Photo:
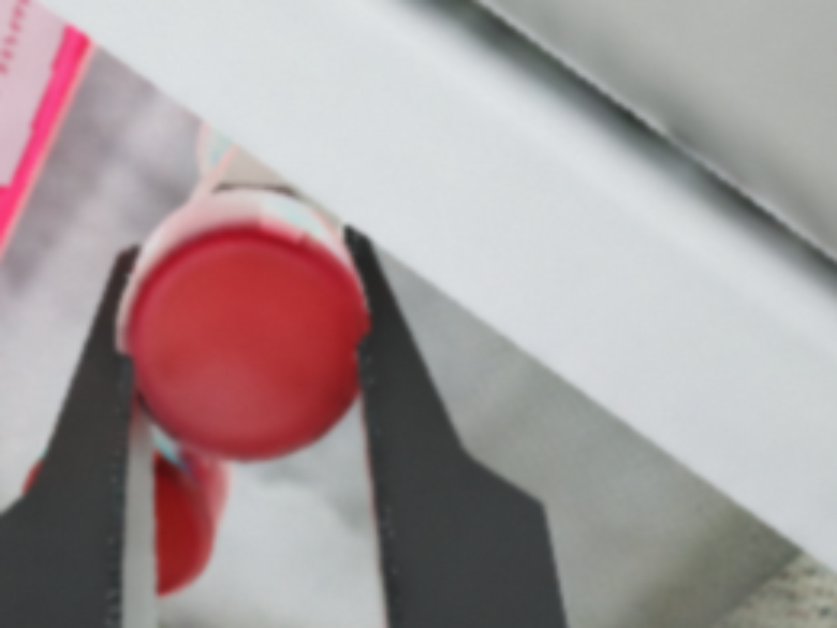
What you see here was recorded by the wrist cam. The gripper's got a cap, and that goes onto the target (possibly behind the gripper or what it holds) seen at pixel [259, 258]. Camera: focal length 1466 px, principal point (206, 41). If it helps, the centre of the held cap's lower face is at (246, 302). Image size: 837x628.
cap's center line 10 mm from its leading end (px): (243, 334)
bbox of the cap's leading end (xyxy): [131, 187, 363, 414]
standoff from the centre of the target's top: 8.1 mm
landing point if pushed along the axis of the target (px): (262, 260)
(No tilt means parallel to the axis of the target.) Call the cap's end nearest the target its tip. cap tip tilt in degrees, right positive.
-4.3
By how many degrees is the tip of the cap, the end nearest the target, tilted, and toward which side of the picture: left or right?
4.3° to the left
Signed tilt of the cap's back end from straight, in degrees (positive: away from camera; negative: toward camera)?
-17.1°
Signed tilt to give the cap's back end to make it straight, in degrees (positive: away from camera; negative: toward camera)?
+17.1°
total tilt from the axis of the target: 17.6°
